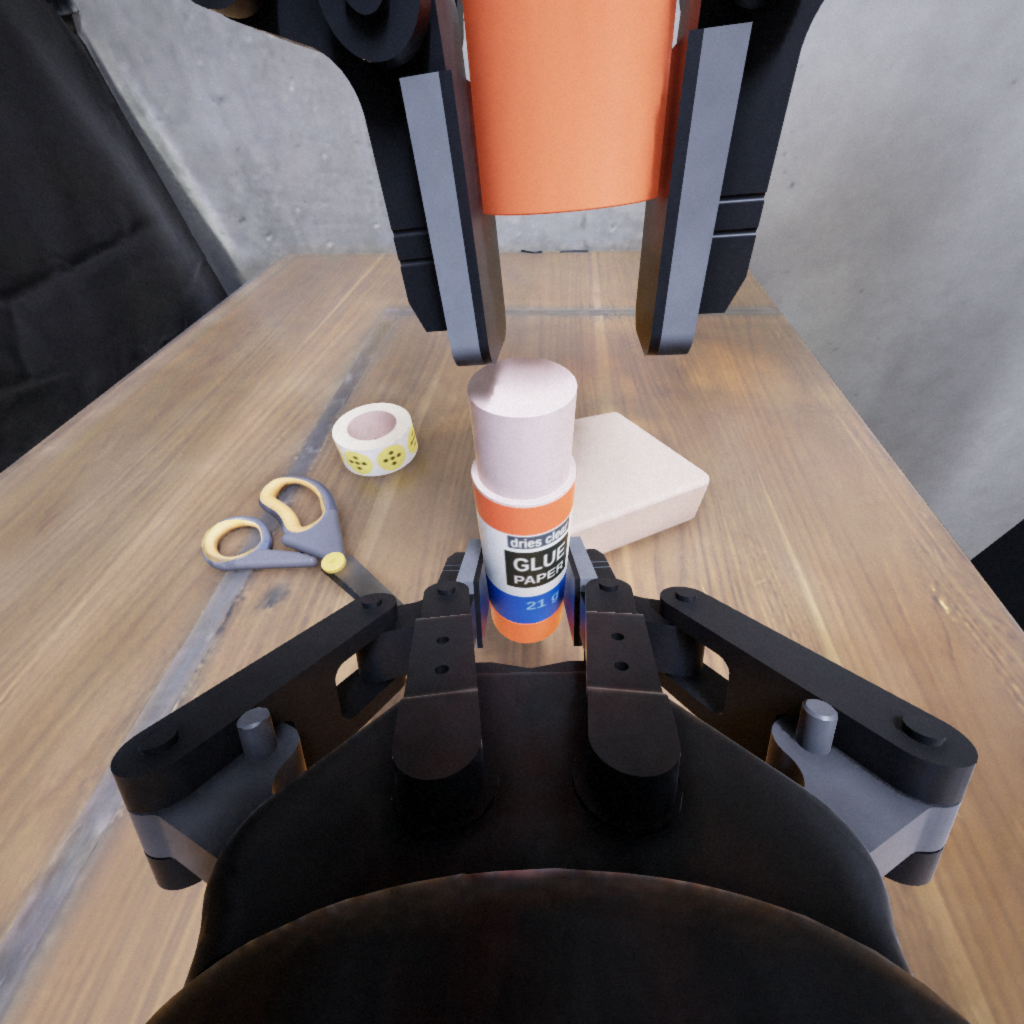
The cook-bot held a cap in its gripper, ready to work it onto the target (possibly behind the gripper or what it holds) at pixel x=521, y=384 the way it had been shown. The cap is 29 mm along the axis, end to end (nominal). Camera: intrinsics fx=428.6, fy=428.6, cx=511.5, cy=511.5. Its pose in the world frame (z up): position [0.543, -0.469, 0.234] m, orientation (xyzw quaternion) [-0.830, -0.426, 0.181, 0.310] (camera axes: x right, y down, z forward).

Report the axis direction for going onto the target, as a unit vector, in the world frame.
[0.00, 0.00, -1.00]

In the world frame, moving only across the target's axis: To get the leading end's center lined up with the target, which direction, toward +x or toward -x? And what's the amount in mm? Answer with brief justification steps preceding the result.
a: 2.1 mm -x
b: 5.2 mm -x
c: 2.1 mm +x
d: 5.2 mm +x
Move to the right ≈ -7.9 mm, along [0.61, 0.79, 0.00]
Move further from the camera ≈ 0.5 mm, along [-0.79, 0.61, 0.00]
x: -7.9 × 0.61 + 0.5 × -0.79 = -5.2 mm
Answer: b

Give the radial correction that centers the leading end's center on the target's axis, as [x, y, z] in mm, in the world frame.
[-5.3, -5.9, 0.0]

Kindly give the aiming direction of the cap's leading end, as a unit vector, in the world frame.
[0.15, -0.05, -0.99]

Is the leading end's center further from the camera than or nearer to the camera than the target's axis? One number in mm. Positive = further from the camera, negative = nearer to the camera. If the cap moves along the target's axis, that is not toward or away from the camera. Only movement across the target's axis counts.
-0.5

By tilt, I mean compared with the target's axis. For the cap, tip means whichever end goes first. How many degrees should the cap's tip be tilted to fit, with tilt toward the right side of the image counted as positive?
-3°

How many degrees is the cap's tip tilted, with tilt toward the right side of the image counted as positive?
3°

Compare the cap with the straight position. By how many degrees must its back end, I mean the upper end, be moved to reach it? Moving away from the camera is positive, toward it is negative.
-9°

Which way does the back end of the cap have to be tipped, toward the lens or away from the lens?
Toward the lens
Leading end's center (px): (568, 203)
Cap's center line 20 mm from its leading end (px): (567, 14)
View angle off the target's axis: 59°
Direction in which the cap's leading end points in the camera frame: [0.08, 0.77, 0.63]
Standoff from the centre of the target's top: 32.4 mm
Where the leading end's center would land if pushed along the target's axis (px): (558, 385)
